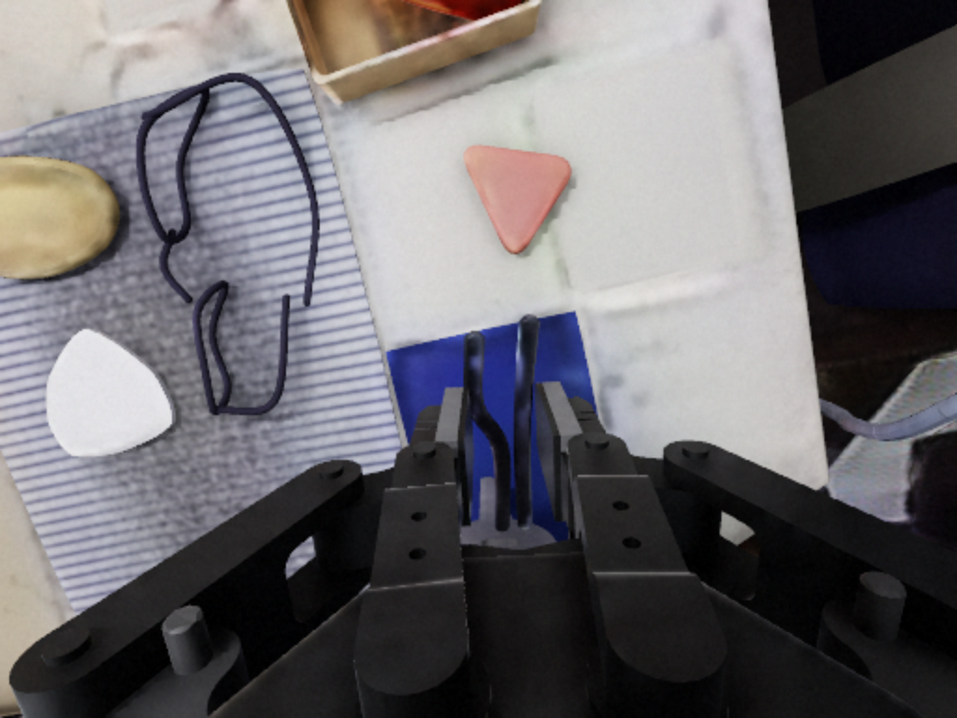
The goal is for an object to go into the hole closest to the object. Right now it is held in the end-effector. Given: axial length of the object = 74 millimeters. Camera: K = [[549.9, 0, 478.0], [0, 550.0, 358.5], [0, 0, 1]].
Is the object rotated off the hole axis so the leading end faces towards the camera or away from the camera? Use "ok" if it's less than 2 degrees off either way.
Away

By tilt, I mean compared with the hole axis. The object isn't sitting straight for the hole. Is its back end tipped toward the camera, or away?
Toward

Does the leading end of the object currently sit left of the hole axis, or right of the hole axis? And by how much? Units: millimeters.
Right, 4.3 mm

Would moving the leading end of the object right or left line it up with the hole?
Left
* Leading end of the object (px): [513, 529]
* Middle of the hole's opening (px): [500, 542]
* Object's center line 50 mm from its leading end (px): [513, 395]
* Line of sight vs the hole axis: 63 degrees
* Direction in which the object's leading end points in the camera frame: [0.03, 0.90, 0.45]
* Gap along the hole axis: 4.7 mm
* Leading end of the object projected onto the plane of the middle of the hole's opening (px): [513, 542]
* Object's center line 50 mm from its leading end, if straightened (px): [514, 377]
